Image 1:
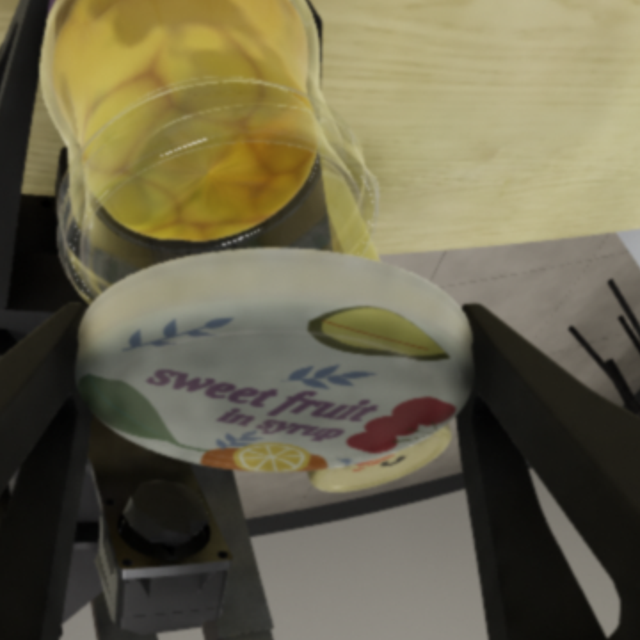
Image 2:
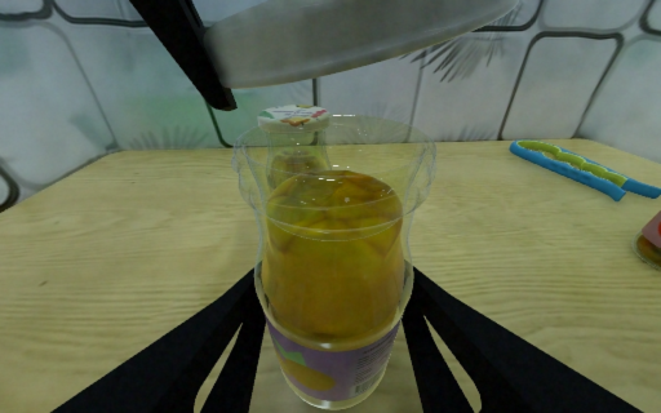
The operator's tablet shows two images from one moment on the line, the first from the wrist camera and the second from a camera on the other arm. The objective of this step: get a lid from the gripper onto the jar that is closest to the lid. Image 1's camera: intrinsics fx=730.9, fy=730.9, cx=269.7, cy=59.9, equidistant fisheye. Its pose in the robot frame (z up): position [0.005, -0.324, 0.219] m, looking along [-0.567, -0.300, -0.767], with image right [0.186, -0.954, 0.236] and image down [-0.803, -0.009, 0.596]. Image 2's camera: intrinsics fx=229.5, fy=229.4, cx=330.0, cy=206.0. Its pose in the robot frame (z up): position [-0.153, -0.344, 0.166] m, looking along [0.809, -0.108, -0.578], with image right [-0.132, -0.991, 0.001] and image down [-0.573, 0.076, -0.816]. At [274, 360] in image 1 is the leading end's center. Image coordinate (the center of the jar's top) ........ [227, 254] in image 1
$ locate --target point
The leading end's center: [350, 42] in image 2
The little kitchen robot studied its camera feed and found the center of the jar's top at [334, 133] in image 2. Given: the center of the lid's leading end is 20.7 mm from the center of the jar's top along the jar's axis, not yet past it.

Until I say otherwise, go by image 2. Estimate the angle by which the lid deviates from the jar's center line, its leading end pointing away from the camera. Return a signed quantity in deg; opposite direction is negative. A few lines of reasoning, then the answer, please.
If it were straight, the lid would be seen about 90° from end-on
It's seen about 84° from end-on
Its rear end leans 90 - 84 = 6° towards the camera, so its leading end points away from the camera
Answer: 6
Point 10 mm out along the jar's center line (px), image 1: [240, 302]
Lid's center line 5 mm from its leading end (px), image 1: [274, 389]
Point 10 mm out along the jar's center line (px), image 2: [334, 94]
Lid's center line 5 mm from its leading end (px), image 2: [346, 13]
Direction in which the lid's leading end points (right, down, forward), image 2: [0.23, 0.74, 0.63]
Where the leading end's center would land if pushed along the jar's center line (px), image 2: [346, 134]
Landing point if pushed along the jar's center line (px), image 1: [245, 256]
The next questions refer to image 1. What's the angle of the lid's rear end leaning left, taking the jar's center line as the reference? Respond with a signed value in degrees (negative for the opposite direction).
14
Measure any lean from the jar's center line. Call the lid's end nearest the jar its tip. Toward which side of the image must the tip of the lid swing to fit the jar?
Left
